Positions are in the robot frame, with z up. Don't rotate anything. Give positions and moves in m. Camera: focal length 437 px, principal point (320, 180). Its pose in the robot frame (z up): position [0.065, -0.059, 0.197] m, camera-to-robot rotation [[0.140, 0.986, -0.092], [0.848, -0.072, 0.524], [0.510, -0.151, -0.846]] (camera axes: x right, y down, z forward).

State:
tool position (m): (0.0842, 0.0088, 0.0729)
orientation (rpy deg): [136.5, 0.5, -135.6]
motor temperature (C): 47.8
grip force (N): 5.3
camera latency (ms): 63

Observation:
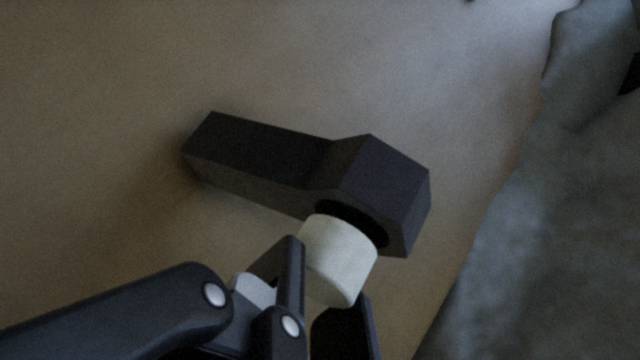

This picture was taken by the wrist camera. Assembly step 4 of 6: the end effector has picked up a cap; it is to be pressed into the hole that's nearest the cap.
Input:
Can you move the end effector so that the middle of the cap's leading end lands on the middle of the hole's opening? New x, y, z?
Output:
(0.0803, 0.0188, 0.0655)
